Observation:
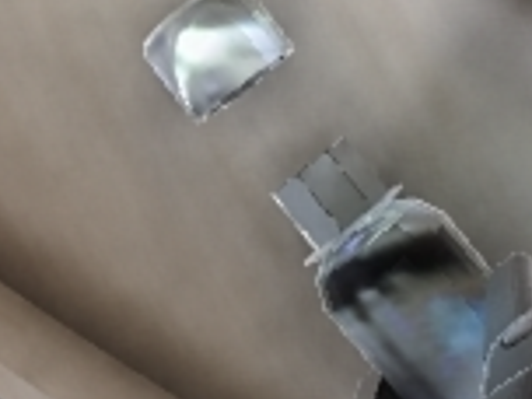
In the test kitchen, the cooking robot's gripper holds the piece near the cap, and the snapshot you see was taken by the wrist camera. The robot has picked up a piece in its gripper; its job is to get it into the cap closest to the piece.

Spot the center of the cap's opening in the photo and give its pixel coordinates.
(245, 85)

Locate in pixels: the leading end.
(307, 165)

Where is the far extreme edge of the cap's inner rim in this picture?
(247, 88)

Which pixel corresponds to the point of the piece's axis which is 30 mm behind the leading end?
(443, 330)

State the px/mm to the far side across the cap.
0.5

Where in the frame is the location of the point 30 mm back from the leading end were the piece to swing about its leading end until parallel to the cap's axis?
(441, 330)

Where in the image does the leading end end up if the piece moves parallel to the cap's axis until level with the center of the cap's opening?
(244, 85)

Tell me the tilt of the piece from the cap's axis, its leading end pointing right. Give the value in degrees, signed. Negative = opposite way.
-0.4

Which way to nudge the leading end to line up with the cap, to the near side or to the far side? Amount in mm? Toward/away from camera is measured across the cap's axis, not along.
Can't tell exactly from this view: somewhere between 18.0 mm to the near side and 12.0 mm to the far side. I'd look again from closer, or from another side.

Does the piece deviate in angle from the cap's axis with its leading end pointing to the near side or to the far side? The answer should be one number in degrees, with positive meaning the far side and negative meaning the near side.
1.2
